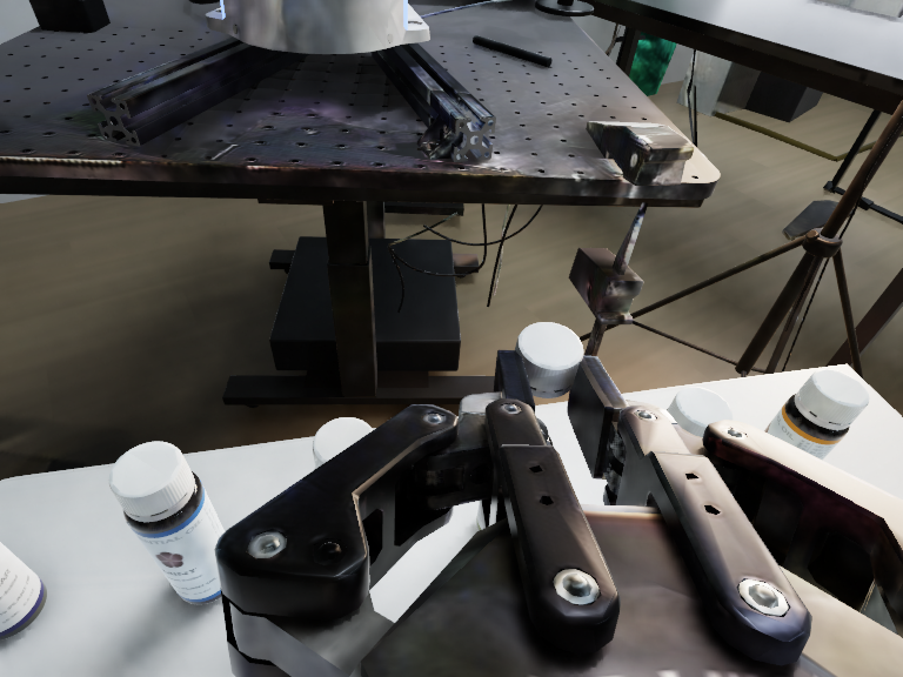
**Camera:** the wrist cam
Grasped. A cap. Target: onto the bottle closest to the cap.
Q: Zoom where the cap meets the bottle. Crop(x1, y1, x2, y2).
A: crop(430, 300, 630, 500)
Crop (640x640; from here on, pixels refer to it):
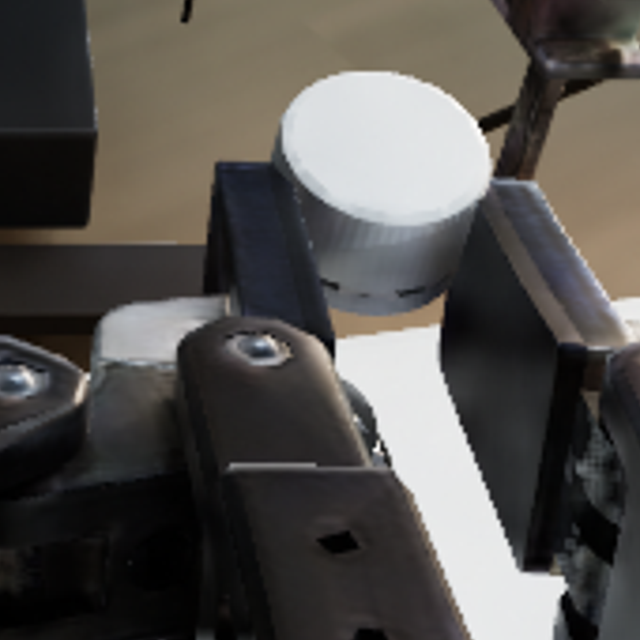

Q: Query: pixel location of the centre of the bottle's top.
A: (307, 420)

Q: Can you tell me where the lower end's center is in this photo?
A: (360, 233)

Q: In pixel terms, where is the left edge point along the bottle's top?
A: (238, 400)

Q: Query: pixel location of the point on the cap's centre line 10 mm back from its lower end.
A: (378, 169)

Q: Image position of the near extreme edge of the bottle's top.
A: (293, 476)

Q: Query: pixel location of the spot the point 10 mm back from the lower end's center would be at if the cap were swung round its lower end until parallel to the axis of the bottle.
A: (378, 164)

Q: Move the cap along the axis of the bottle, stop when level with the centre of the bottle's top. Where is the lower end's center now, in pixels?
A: (315, 406)

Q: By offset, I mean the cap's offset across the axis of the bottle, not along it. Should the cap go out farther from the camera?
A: No

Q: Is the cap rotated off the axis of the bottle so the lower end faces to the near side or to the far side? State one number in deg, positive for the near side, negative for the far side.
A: -4.1

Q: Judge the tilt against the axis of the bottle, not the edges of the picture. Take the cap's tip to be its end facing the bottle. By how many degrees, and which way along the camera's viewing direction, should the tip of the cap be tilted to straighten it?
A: 4.1° toward the camera

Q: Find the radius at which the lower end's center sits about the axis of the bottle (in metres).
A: 0.0024
